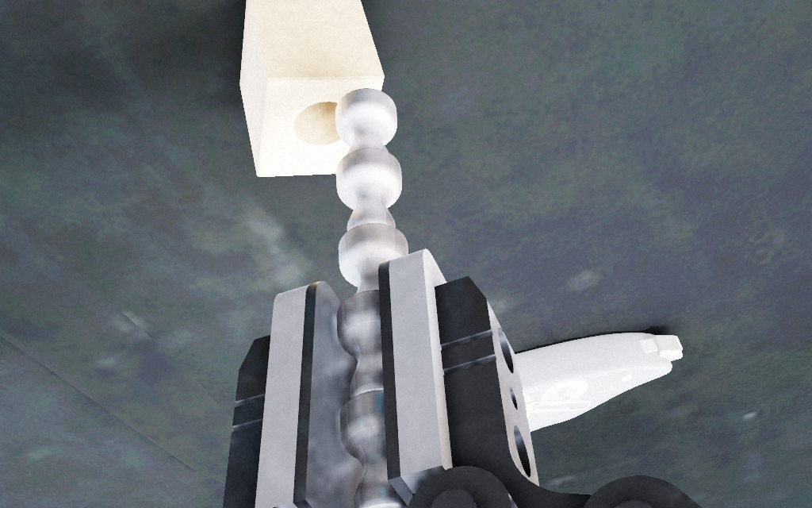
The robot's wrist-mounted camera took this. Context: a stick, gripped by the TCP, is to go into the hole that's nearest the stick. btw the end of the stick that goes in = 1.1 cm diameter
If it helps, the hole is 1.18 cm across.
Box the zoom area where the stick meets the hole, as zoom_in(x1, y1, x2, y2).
zoom_in(170, 0, 570, 400)
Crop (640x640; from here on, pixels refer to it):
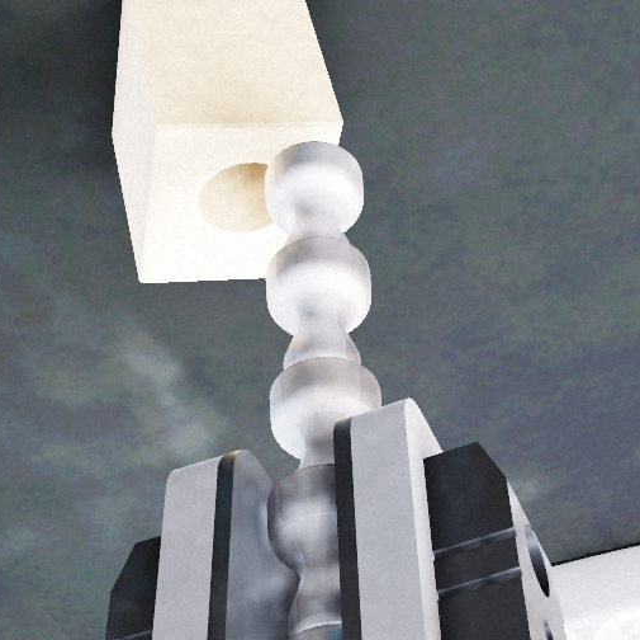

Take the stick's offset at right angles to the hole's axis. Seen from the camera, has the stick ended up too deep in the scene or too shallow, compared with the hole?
Too shallow

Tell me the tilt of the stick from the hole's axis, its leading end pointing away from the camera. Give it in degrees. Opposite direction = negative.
7.6

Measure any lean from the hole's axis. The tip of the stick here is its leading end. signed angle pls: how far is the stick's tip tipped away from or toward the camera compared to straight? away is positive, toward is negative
+7.6°

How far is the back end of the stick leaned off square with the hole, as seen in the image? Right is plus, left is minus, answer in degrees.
-8.8°

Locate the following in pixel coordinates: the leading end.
[313, 177]

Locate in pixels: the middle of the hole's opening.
[246, 198]

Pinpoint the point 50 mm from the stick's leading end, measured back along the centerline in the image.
[330, 530]

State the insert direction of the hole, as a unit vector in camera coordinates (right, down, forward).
[-0.23, -0.78, 0.58]

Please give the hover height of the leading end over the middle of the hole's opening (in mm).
9.9 mm

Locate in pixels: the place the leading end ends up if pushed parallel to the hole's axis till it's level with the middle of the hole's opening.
[296, 118]
